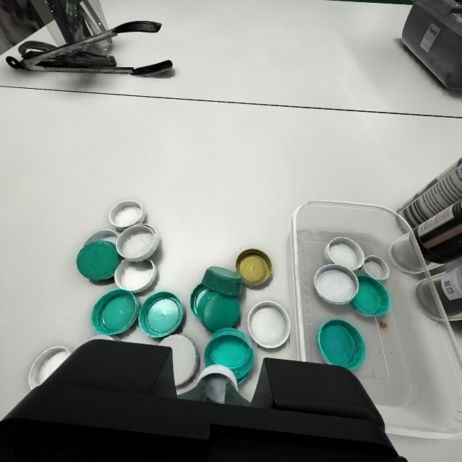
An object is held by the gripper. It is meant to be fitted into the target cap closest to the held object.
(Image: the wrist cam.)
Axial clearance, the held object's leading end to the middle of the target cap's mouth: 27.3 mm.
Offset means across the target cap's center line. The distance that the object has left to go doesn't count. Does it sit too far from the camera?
No.

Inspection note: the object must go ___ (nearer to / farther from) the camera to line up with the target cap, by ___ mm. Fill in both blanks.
Farther from, 2.7 mm

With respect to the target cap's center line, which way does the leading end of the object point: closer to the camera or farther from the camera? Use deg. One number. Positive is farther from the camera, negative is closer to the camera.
8

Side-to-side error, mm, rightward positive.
-5.8 mm

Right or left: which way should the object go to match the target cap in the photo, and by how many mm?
Right, 5.8 mm
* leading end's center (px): (217,382)
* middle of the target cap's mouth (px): (228,357)
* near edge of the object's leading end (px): (219,363)
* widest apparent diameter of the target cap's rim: 48 px
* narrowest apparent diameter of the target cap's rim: 43 px
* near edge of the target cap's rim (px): (231,335)
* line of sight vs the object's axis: 36°
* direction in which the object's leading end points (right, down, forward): [0.04, 0.02, 1.00]
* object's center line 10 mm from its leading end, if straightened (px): (215,396)
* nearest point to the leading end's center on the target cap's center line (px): (225,387)
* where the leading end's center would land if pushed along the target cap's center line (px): (221,353)
